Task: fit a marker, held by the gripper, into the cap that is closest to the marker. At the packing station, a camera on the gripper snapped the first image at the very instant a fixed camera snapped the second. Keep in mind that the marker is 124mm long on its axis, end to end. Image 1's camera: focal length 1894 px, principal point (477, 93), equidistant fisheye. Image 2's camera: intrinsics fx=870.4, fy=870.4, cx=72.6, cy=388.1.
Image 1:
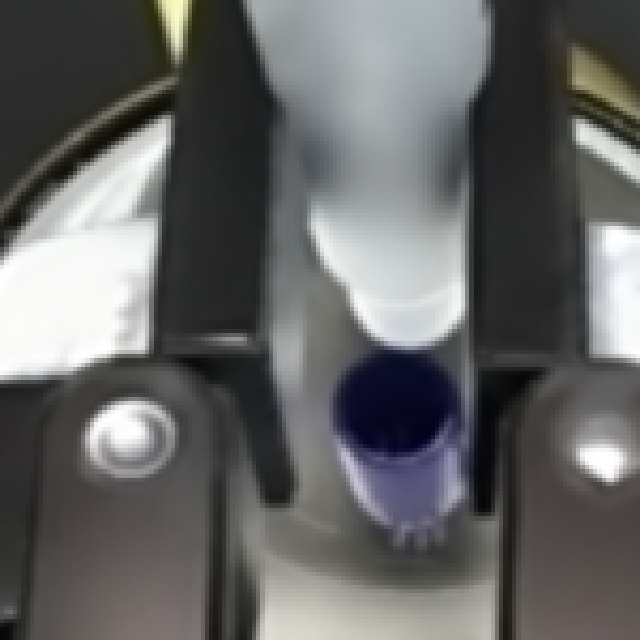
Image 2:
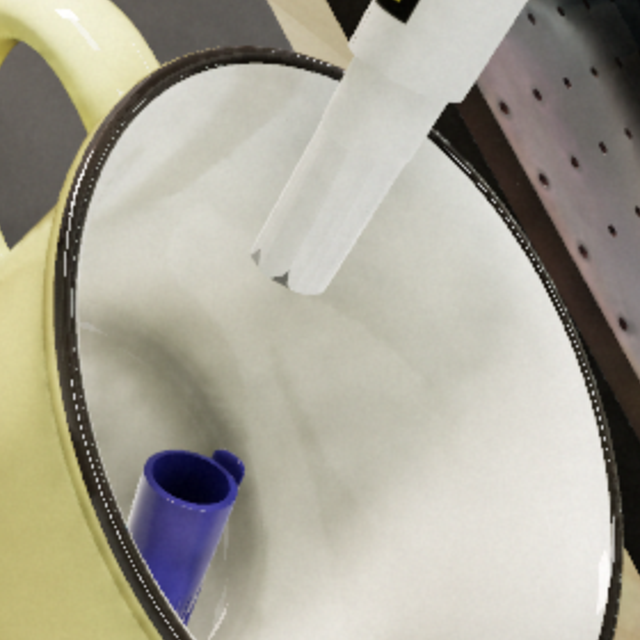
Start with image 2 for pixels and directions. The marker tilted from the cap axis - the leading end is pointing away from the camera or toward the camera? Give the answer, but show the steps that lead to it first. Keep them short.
If it were straight, the marker would be seen about 70° from end-on
It's seen about 65° from end-on
Its tail end leans 70 - 65 = 5° toward the camera, so its leading end points away from the camera
Answer: away
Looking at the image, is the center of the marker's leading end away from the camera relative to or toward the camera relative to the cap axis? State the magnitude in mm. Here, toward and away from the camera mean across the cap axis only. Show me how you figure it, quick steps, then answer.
Image 2: leading end at (288, 268), cap at (190, 478)
Image 1: leading end at (408, 291), cap at (395, 408)
Let g be the gap along the axis, d the offset away from image 2's camera, and s the offset to the right in image 2
s ≈ 3.5 mm
In image 2 it looks 32.7 mm out along the axis: 0.82 g + 0.57 d - 0.01 s = 32.7
In image 1 it looks 3.6 mm across the axis (right is positive): 0.89 d + 0.45 s = 3.6
Solving: g = 38.3 mm, d = 2.3 mm
Answer: away, 2.3 mm
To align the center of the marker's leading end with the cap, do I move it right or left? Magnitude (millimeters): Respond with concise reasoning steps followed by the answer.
Leading end at (288, 268), cap at (190, 478)
Gap along the axis ≈ 38.3 mm
Pushed straight in, it lands at (213, 477)
Its miss has a component of 21.3 px right
Scale that way ≈ 6.17 px/mm
Offset = 21.3 / 6.17 = 3.5 mm
Answer: left, 3.5 mm
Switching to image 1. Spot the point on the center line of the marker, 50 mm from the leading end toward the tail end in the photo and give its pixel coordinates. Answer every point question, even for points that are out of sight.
(389, 152)
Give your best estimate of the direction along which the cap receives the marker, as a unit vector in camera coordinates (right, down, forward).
[0.03, 0.50, 0.87]
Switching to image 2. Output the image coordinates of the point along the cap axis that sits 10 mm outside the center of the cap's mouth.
(207, 428)
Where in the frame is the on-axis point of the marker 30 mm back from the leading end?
(406, 69)
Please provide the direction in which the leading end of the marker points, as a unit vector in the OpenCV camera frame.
[-0.32, 0.71, 0.62]
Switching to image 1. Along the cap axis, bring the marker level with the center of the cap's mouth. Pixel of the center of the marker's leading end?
(427, 418)
